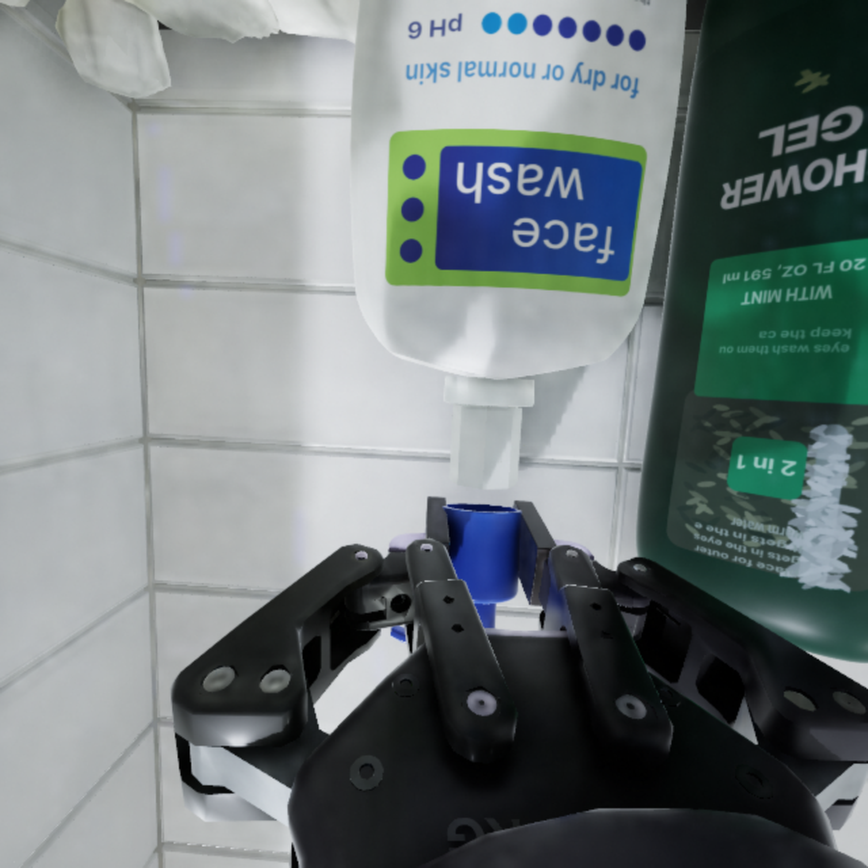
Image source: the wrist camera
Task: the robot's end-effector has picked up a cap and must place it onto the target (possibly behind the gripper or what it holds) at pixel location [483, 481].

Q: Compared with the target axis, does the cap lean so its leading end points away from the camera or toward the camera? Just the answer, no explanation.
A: Away

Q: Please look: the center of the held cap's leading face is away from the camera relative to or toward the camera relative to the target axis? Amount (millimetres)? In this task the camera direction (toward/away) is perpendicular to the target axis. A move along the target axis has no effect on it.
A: Hard to tell from this view: probably between 7.0 mm toward and 3.0 mm away. A closer look or another angle would help.
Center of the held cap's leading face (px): (481, 507)
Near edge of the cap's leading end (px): (481, 512)
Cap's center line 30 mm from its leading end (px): (477, 588)
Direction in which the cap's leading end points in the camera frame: [0.05, -1.00, 0.06]
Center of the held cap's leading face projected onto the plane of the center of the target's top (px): (482, 481)
